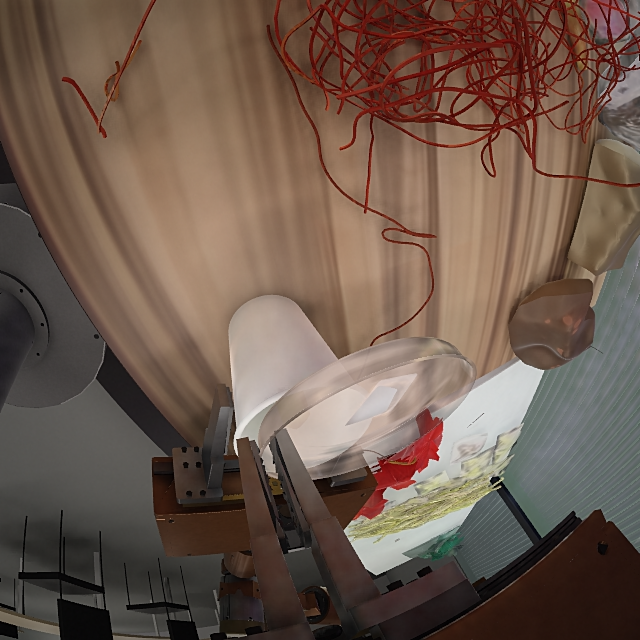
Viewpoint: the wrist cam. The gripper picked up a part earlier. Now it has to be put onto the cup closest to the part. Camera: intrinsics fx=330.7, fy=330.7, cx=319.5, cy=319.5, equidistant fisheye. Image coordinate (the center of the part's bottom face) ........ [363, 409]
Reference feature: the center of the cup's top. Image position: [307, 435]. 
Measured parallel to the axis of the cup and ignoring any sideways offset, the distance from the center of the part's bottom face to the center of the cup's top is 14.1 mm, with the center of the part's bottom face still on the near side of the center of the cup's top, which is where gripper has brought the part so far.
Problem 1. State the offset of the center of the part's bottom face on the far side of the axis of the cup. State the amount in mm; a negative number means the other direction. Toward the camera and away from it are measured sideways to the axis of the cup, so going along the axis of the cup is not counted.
-22.2
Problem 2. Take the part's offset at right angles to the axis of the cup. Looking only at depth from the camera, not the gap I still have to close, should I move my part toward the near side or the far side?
Toward the far side.
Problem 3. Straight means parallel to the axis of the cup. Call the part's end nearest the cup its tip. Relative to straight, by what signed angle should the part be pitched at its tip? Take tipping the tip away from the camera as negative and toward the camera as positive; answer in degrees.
-9°
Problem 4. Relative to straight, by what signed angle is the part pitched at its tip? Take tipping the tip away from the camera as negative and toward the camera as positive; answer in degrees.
+9°
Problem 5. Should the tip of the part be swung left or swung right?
It should be swung left.
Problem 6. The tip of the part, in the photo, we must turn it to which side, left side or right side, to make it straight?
left
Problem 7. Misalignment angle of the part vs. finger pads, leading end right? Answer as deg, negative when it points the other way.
0
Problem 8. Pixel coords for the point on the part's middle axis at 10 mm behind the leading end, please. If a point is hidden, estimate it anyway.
[373, 430]
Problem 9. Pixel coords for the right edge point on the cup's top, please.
[374, 403]
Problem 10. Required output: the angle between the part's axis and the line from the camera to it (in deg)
67°
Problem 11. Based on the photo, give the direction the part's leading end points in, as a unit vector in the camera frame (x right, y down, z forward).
[-0.32, -0.69, 0.65]
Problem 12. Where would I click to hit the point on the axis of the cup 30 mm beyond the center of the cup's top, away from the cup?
[330, 488]
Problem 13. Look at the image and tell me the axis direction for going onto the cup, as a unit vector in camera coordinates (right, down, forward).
[-0.34, -0.56, 0.76]
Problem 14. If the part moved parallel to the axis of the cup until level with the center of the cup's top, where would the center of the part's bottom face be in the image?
[350, 385]
